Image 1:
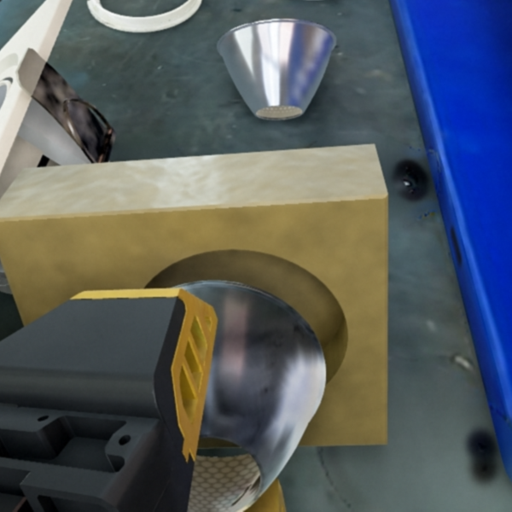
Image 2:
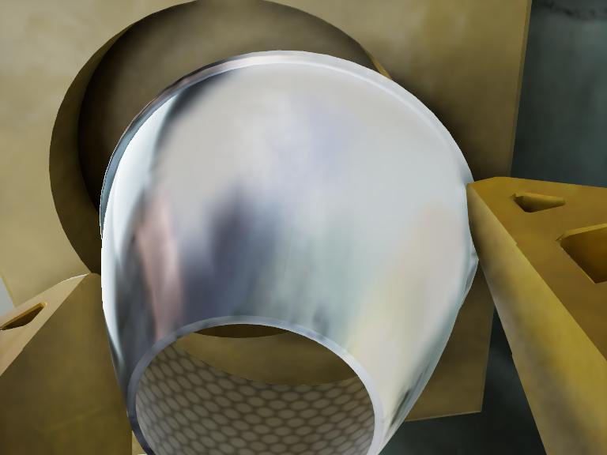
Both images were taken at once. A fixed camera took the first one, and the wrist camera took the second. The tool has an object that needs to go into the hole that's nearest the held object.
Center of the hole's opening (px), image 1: [238, 338]
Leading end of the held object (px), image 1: [216, 376]
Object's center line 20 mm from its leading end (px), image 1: [213, 416]
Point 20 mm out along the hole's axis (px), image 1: [234, 381]
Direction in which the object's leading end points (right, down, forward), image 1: [0.01, -0.36, 0.93]
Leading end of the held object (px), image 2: [287, 247]
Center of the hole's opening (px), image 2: [242, 197]
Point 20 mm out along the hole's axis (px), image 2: [239, 245]
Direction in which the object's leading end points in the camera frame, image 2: [0.06, -0.43, 0.90]
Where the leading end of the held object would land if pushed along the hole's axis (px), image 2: [285, 226]
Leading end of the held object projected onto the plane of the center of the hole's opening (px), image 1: [218, 356]
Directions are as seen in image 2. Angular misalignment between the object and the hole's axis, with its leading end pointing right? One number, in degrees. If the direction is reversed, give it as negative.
8
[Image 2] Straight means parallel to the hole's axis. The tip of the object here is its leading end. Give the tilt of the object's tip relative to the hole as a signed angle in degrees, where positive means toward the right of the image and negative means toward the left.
+8°
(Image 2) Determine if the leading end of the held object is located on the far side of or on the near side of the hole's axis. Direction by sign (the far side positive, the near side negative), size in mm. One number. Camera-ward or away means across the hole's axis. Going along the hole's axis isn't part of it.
7.3
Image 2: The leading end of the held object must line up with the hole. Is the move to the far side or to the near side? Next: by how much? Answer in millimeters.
7.3 mm to the near side
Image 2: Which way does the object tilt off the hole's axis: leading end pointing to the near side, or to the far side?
Far side
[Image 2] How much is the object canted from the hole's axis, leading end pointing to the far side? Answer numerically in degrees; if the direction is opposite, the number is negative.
3
